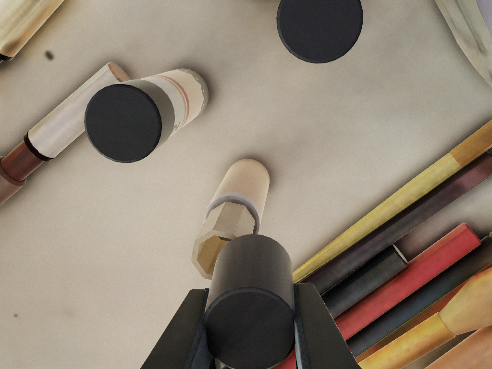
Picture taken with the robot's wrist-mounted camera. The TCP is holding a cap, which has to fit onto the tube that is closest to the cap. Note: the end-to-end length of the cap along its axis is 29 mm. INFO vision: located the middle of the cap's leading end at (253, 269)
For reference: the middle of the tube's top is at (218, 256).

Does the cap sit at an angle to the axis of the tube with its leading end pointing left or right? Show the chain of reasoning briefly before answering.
Leading end at (253, 269)
20 mm back along its center line: (251, 309)
If it were straight, that would be at (245, 307)
The difference has a component of 6.0 px right
At about 4.84 px/mm, that's 6.0 / 4.84 = 1.2 mm
Its tail end leans asin(1.2 / 20) = 3° that way, so its leading end points left
So: Left
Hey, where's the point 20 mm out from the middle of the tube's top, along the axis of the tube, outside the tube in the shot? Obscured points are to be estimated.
(204, 291)
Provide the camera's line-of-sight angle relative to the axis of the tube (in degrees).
23°
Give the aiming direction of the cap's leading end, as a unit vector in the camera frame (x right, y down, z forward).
[0.04, -0.28, 0.96]
